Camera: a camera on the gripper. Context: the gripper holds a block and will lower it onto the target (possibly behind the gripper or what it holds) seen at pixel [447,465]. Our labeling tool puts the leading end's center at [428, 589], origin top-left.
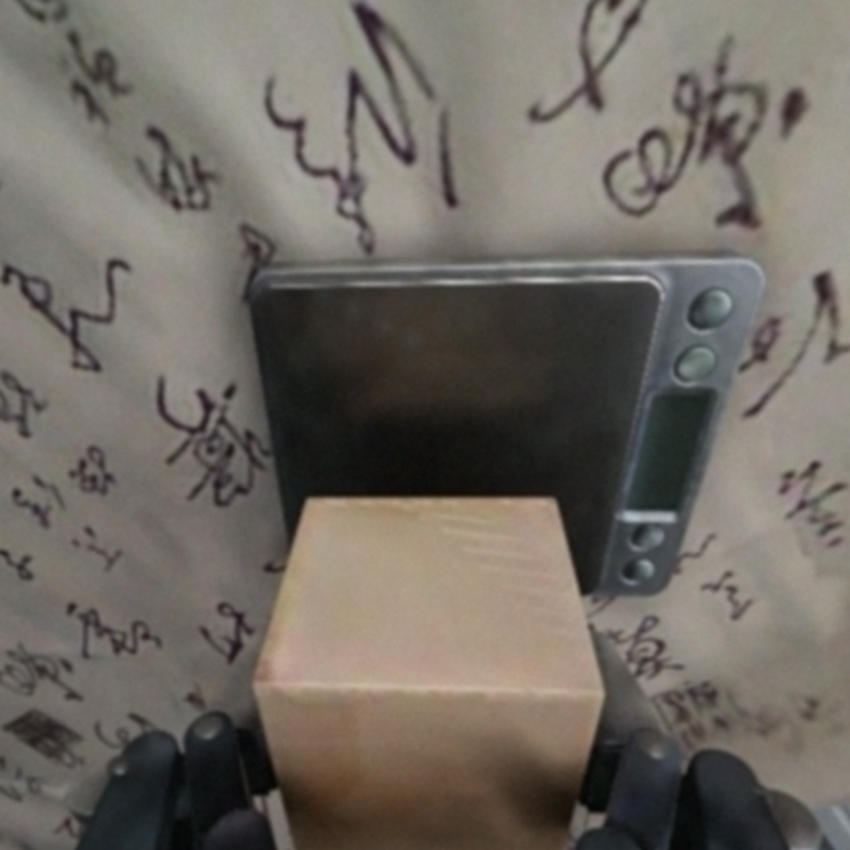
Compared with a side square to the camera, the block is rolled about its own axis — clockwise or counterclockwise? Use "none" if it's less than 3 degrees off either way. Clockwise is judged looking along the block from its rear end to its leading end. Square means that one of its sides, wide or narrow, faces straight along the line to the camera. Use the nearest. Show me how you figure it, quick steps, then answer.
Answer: Across its leading end, its midline runs from [318, 588] to [542, 590]
Square to the camera, that would run from [318, 586] to [542, 592]
So it's rolled about 1° counterclockwise
So: none
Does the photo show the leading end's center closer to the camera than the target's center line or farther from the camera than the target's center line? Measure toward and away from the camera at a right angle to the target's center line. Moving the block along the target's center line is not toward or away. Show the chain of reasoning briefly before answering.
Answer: Leading end at [428, 589], target at [447, 465]
Gap along the axis ≈ 31.7 mm
Pushed straight on, it lands at [431, 520]
Its miss has a component of 55.5 px farther from the camera
Scale that way ≈ 2.84 px/mm
Offset = 55.5 / 2.84 = 19.5 mm
So: Farther
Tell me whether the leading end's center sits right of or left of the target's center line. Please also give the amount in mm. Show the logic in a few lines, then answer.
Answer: Leading end at [428, 589], target at [447, 465]
Gap along the axis ≈ 31.7 mm
Pushed straight on, it lands at [431, 520]
Its miss has a component of 14.8 px left
Scale that way ≈ 3.39 px/mm
Offset = 14.8 / 3.39 = 4.4 mm
So: Left, 4.4 mm
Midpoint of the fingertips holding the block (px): [428, 625]
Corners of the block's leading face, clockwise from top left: [305, 496], [556, 496], [531, 667], [329, 662]
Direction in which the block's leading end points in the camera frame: [0.08, -0.62, 0.78]
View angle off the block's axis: 41 degrees
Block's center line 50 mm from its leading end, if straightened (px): [423, 749]
